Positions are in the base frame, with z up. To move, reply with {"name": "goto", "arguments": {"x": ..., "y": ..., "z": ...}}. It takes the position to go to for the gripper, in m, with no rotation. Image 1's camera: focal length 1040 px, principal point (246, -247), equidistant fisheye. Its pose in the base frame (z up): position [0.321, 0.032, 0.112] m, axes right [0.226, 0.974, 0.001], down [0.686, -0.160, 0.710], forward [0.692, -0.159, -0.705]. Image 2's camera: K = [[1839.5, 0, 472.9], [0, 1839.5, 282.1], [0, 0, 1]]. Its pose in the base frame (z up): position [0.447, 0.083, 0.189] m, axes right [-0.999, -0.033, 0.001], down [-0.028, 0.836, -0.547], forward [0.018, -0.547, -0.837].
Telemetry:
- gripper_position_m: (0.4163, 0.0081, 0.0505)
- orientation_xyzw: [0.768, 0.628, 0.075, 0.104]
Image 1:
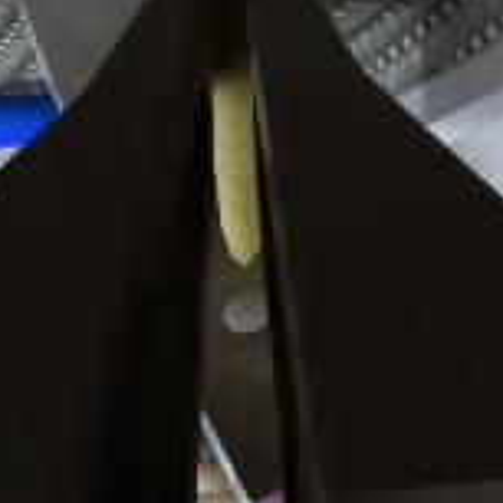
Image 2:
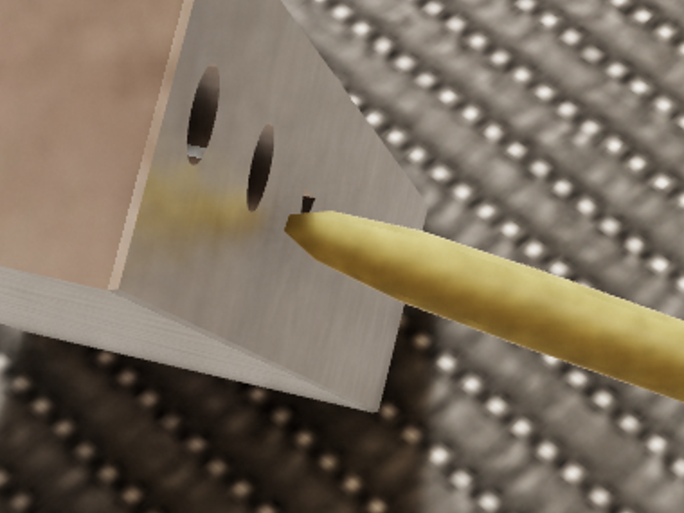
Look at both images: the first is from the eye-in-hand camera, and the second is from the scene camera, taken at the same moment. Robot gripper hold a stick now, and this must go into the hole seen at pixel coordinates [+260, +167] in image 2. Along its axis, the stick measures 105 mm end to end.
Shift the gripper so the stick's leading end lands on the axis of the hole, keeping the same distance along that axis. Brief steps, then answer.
Now at (0.4163, 0.0081, 0.0505)
Move by (0.0001, 0.0004, 0.0075)
x: 0.4163 + 0.0001 = 0.4164
y: 0.0081 + 0.0004 = 0.0085
z: 0.0505 + 0.0075 = 0.0580
Answer: {"name": "goto", "arguments": {"x": 0.4164, "y": 0.0085, "z": 0.0580}}
